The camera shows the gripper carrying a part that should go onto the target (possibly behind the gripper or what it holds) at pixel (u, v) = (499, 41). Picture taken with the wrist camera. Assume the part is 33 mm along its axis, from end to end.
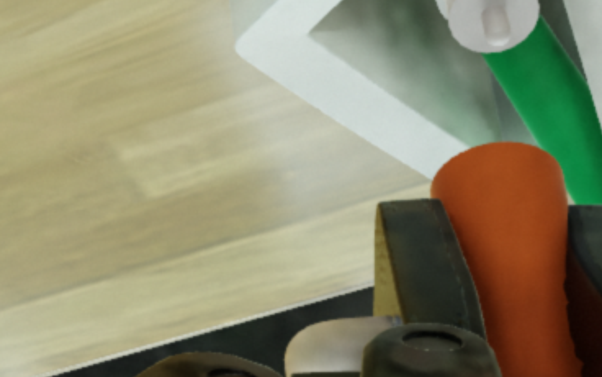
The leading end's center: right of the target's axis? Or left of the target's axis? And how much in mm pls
Left, 4.5 mm
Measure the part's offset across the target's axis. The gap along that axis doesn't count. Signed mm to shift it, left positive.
-4.5 mm
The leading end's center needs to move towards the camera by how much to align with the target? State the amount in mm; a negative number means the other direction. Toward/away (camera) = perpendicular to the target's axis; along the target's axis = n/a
-2.6
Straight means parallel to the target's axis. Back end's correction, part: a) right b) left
a
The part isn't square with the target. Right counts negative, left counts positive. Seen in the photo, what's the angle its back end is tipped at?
4.0°
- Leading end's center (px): [496, 184]
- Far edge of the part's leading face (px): [506, 224]
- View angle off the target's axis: 45.0°
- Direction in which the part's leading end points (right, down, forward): [0.00, -0.84, 0.55]
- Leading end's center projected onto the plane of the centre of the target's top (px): [462, 36]
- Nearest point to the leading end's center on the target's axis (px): [536, 188]
